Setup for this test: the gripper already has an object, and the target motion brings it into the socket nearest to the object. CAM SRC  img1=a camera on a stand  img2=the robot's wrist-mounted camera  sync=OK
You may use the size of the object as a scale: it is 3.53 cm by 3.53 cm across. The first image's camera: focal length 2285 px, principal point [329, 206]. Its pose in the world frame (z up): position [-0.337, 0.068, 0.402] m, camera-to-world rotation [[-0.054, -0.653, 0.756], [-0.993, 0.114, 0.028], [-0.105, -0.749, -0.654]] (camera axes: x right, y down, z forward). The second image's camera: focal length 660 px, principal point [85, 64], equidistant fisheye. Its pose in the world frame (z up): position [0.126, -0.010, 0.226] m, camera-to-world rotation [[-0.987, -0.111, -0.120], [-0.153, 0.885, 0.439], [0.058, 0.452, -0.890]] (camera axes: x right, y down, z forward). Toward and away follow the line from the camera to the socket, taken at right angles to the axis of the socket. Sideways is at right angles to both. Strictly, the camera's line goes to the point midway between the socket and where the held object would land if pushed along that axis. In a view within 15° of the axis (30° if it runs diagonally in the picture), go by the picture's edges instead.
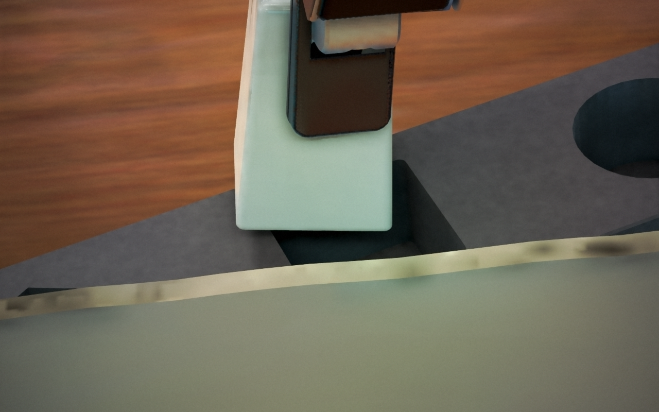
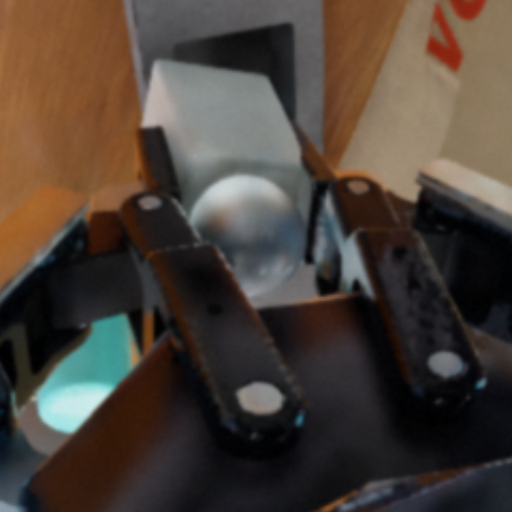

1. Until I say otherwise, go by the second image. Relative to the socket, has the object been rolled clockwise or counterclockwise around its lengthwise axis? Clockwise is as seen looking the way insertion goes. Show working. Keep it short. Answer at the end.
Across its leading end, its midline runs from [143, 112] to [255, 128]
Matched to the socket, that would run from [143, 131] to [256, 110]
So it's rolled about 19° clockwise
So: clockwise

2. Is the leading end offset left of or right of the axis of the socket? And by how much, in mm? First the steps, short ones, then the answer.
Leading end at [200, 121], socket at [238, 86]
Gap along the axis ≈ 4.8 mm
Pushed straight in, it lands at [197, 112]
Its miss has a component of 48.2 px left
Scale that way ≈ 3.24 px/mm
Offset = 48.2 / 3.24 = 14.9 mm
So: 14.9 mm left

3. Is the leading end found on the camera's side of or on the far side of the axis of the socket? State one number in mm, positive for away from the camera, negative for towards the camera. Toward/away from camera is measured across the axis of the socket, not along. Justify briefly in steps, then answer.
The second image: leading end at [200, 121], socket at [238, 86]
The first image: leading end at [311, 187], socket at [360, 229]
Let g be the gap along the axis, d the offset away from the second image's camera, and s the offset to the right in the second image
s ≈ -14.9 mm
In the second image it looks 3.7 mm out along the axis: 0.55 g + 0.84 d + 0.06 s = 3.7
In the first image it looks 11.0 mm out along the axis: 0.75 g - 0.37 d - 0.55 s = 11.0
Solving: g = 4.9 mm, d = 2.3 mm
So: 2.3

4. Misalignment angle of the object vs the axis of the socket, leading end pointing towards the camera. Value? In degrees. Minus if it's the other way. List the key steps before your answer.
Leading end at [200, 121]
50 mm back along its center line: [232, 200]
If it were straight, that would be at [241, 229]
The difference has a component of 27.5 px towards the camera
At about 3.03 px/mm, that's 27.5 / 3.03 = 9.1 mm
Its rear end leans asin(9.1 / 50) = 10° that way, so its leading end points away from the camera
So: -10
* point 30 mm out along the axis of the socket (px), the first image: [347, 128]
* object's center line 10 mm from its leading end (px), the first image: [312, 152]
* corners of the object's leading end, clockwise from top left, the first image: [233, 144], [381, 146], [392, 233], [235, 232]
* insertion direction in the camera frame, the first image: [0.10, 0.75, 0.65]
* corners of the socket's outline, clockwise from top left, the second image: [172, 44], [293, 21], [296, 125], [185, 147]
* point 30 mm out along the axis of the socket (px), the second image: [266, 140]
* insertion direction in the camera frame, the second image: [-0.06, -0.45, 0.89]
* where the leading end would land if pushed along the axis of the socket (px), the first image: [313, 203]
